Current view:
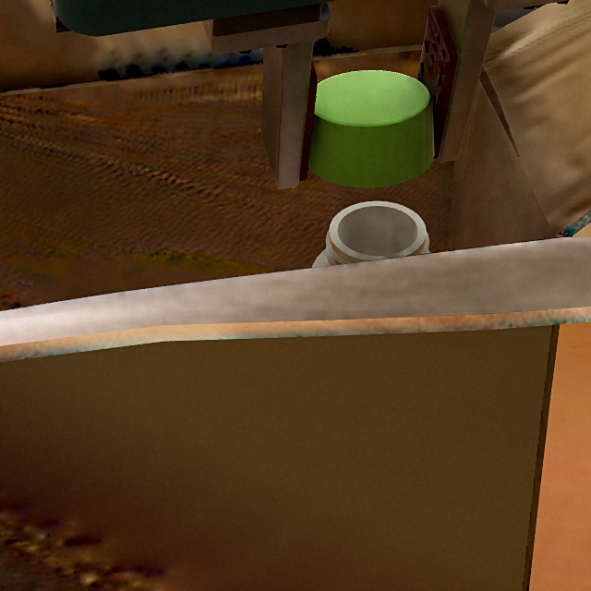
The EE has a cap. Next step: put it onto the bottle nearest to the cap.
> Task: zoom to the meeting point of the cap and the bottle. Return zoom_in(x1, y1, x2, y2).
zoom_in(230, 70, 510, 350)
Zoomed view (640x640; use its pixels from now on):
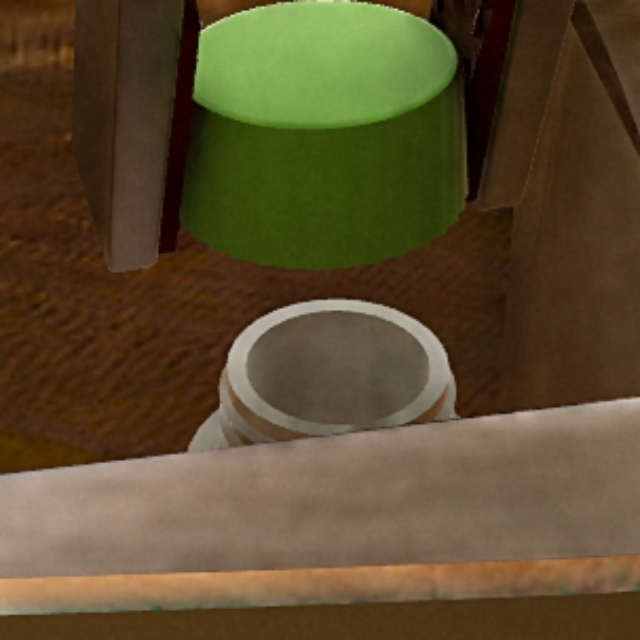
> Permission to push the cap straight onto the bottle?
No. Tilt the cap's back end 2.3 degrees right and 7.3 degrees toward the camera, pivoting on its leading end. Move the cap 2.2 mm right and 4.1 mm away from the camera. Then guide it straight on.
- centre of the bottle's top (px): (337, 366)
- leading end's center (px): (320, 196)
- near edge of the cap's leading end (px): (318, 270)
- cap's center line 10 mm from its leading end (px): (318, 113)
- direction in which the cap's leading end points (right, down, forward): [0.05, 0.84, 0.54]
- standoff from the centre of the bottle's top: 26.4 mm
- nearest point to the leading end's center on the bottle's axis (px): (341, 174)
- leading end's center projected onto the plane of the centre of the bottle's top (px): (317, 389)
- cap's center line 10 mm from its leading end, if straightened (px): (321, 120)
